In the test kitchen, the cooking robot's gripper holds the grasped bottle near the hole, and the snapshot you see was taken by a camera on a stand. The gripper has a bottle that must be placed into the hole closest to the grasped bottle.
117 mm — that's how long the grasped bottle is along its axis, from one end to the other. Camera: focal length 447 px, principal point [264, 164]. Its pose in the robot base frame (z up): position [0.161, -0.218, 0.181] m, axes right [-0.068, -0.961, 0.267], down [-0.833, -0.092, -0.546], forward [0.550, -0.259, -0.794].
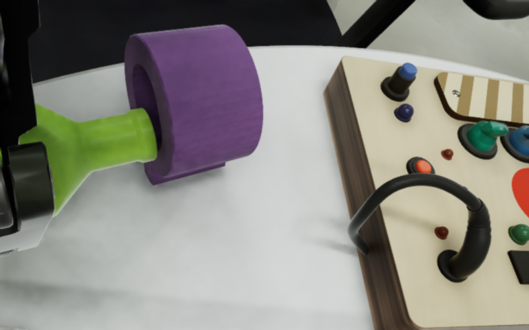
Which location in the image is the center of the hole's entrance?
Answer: [146, 108]
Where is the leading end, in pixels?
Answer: [148, 134]
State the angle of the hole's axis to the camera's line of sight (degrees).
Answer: 76 deg
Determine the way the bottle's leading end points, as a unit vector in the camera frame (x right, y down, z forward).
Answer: [0.86, -0.24, 0.44]
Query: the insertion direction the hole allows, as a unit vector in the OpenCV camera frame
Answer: [0.86, -0.24, 0.45]
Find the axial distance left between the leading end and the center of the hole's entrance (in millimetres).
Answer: 1.9 mm
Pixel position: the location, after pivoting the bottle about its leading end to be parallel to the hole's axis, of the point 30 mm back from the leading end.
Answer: [68, 151]
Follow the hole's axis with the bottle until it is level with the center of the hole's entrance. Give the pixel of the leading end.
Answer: [153, 133]
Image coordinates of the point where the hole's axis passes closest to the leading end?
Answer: [141, 109]
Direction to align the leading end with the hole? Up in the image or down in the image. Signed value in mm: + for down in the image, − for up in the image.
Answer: -9.9
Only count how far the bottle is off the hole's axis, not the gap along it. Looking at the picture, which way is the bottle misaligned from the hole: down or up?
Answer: Down
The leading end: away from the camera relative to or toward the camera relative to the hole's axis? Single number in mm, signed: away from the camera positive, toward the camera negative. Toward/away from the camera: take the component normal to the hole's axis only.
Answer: -1.3
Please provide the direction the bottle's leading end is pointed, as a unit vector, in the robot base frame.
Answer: [0.39, -0.92, 0.01]
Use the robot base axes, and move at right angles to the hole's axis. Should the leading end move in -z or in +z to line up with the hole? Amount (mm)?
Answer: +z, 4.8 mm
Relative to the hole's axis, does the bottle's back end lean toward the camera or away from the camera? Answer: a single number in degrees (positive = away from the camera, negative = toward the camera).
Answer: 1
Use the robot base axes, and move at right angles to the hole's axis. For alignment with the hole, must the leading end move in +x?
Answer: Yes
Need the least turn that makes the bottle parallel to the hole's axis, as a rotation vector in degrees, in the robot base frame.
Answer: [1, 0, 0]
